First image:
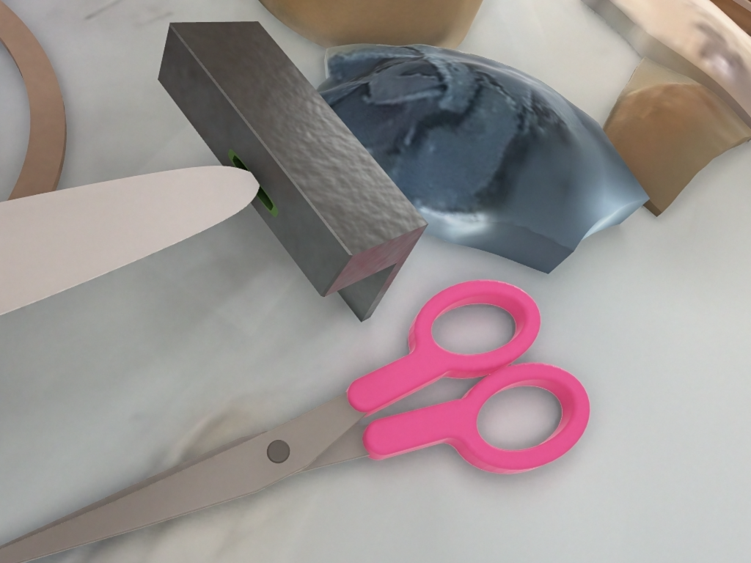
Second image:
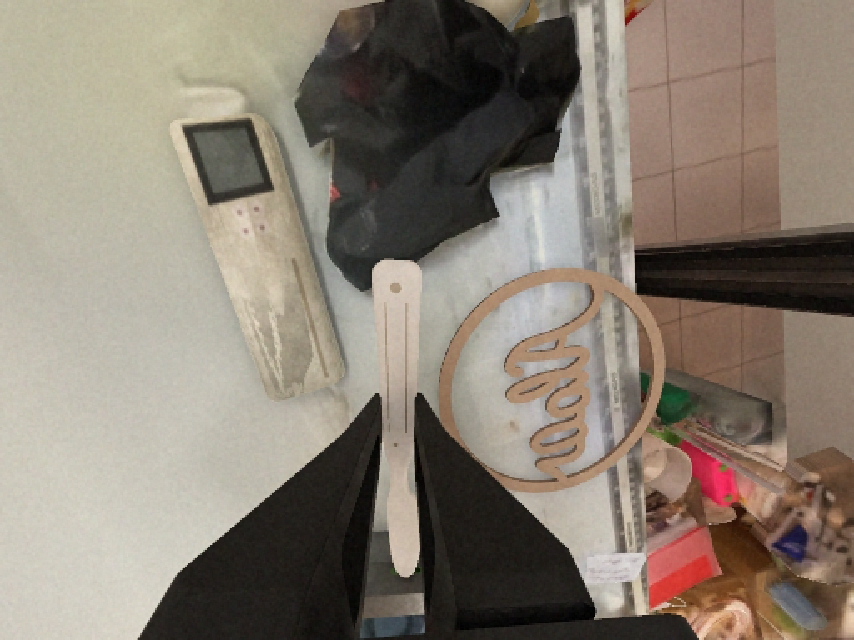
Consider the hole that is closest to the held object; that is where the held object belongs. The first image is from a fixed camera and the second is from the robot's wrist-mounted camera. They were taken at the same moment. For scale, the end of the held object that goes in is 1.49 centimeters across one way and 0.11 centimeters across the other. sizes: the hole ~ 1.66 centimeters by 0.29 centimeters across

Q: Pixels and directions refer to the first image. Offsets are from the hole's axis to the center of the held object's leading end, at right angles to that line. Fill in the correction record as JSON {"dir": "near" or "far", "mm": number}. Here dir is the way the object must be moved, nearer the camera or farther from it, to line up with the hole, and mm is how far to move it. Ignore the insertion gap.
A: {"dir": "far", "mm": 3.8}

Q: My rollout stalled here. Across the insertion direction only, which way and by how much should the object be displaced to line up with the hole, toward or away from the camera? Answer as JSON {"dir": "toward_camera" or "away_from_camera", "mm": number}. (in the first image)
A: {"dir": "away_from_camera", "mm": 3.8}

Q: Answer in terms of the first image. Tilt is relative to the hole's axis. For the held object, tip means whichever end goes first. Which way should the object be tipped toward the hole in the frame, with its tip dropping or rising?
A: dropping

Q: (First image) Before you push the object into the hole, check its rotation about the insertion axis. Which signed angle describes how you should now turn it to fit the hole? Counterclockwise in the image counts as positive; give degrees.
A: +8°

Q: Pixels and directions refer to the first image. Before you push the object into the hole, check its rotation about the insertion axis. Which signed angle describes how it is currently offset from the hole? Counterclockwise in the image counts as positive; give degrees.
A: -8°

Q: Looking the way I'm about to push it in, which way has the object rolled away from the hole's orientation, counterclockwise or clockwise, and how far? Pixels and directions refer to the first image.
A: Clockwise, 8°.

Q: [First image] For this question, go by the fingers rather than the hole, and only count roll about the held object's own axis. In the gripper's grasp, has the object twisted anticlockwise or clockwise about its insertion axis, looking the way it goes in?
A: Clockwise

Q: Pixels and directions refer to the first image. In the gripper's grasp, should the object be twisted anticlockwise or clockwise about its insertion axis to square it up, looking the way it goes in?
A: Anticlockwise

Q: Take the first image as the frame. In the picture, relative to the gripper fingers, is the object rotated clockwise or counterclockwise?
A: It's rotated clockwise.

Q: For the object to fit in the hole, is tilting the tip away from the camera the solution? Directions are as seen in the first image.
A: No

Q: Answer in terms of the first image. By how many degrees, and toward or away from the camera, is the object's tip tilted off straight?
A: 2 degrees, away from the camera.
